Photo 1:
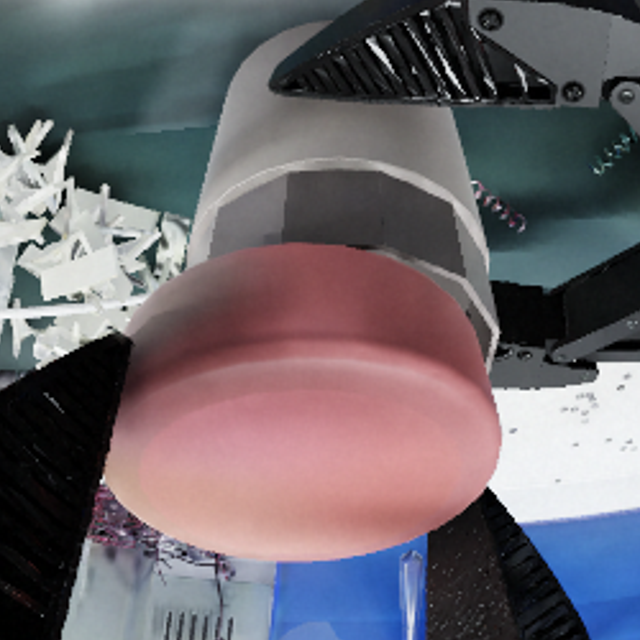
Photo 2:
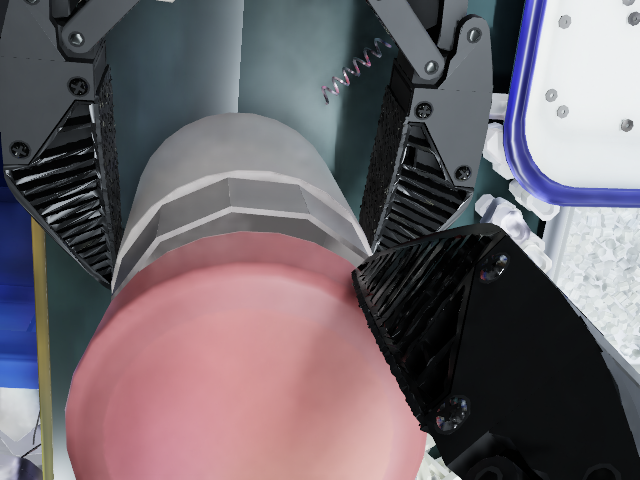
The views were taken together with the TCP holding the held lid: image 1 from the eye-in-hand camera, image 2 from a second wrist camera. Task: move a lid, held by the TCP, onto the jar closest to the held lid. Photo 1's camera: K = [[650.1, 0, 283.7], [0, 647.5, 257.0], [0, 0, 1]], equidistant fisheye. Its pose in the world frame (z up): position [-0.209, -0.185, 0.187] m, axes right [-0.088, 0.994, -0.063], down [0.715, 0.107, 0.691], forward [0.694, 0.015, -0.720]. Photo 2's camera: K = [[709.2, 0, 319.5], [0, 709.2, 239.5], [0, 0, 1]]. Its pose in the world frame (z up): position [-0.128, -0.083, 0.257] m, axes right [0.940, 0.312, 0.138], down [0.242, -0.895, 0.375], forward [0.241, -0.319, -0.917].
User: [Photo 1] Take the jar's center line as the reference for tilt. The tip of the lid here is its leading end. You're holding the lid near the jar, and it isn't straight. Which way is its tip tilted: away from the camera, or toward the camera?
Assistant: away

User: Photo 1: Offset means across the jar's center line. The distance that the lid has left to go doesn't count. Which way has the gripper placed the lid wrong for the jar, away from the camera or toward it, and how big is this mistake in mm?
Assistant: Away from the camera, 1.0 mm.

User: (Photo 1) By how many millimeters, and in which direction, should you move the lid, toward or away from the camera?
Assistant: 1.0 mm toward the camera

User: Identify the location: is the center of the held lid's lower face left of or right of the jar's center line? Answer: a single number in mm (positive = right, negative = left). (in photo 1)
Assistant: -8.4

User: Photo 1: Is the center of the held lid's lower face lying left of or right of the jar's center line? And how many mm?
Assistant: Left, 8.4 mm

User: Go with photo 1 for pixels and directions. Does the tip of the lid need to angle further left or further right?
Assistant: Further right
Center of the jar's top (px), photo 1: (337, 362)
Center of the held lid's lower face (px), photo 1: (298, 382)
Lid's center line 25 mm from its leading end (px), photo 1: (300, 480)
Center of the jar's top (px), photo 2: (253, 340)
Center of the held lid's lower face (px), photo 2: (252, 381)
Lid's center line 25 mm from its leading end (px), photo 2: (250, 436)
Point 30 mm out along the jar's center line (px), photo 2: (260, 411)
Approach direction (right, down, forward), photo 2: [-0.14, -0.38, 0.92]
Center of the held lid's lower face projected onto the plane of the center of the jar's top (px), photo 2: (251, 369)
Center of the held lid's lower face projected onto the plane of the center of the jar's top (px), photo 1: (299, 363)

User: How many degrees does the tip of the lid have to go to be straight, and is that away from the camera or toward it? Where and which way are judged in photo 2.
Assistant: 5°, toward the camera

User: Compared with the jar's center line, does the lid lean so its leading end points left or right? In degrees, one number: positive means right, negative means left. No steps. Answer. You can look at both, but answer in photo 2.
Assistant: 3

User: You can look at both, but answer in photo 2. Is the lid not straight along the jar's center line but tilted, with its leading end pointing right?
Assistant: Yes
